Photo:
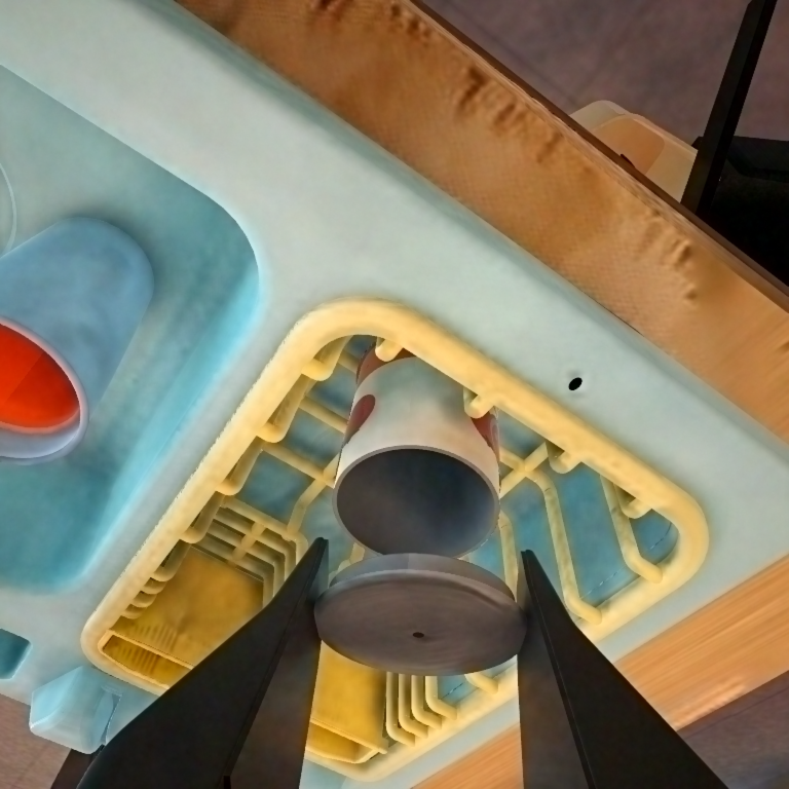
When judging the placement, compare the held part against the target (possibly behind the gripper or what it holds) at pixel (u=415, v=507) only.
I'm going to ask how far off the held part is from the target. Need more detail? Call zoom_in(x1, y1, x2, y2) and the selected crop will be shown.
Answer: zoom_in(230, 370, 600, 740)
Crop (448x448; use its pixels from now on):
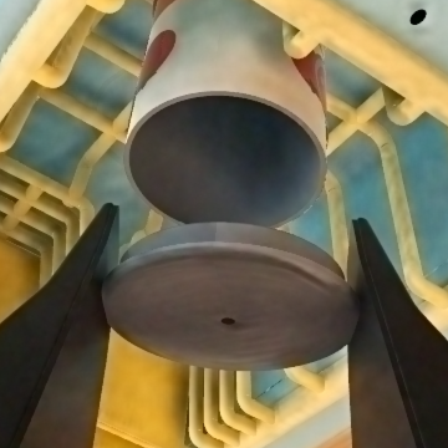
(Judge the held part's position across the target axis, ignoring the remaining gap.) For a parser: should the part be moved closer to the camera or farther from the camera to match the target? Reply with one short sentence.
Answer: It should be moved farther from the camera.
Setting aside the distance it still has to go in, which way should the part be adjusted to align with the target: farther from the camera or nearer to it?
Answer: Farther
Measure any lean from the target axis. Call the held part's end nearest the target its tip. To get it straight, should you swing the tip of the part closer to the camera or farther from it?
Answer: farther
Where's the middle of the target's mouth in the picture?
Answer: (224, 167)
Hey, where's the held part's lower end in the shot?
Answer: (231, 281)
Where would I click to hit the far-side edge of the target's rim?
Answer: (219, 231)
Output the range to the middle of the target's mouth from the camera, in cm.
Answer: 19.7 cm
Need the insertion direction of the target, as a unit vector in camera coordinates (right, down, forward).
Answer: [0.08, -0.59, 0.80]
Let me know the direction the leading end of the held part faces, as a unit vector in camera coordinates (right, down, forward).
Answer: [0.08, -0.73, 0.68]
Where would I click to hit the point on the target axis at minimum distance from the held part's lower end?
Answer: (212, 303)
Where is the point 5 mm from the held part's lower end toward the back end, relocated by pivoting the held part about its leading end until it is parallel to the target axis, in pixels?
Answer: (229, 304)
